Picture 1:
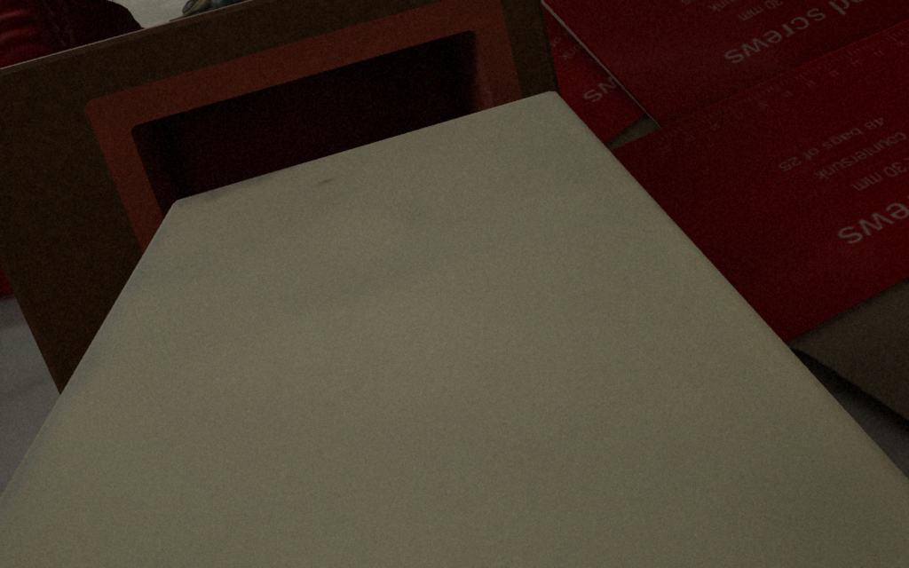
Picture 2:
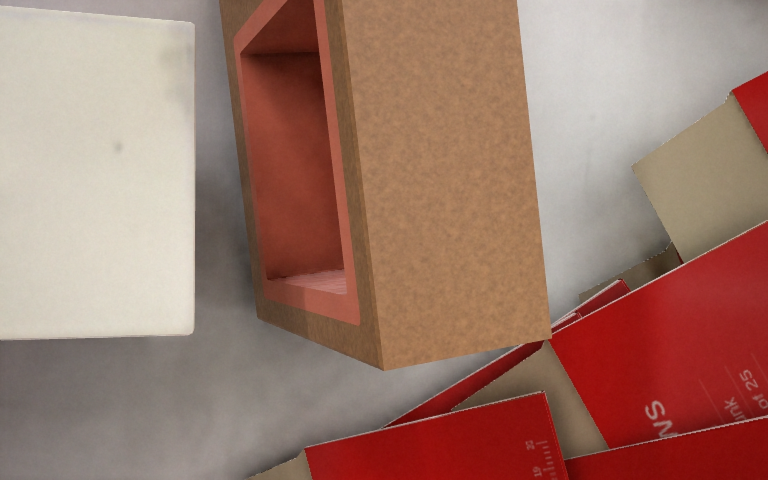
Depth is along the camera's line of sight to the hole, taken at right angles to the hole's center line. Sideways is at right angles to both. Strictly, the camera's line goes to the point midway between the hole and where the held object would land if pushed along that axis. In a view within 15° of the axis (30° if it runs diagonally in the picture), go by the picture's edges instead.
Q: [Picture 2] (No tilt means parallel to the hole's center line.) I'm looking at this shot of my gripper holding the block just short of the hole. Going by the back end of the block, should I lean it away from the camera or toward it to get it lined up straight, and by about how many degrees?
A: Toward the camera, 5°

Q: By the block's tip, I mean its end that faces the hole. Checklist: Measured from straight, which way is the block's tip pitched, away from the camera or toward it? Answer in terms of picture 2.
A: The tip is pitched 5° toward the camera.

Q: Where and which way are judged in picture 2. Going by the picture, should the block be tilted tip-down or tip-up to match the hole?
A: tip-up

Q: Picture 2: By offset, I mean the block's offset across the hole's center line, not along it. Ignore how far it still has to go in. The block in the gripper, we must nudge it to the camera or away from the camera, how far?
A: To the camera, 10.5 mm.

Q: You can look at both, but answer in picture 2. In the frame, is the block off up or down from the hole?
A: down

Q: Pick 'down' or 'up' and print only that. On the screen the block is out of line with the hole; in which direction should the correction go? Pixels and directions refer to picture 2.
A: up
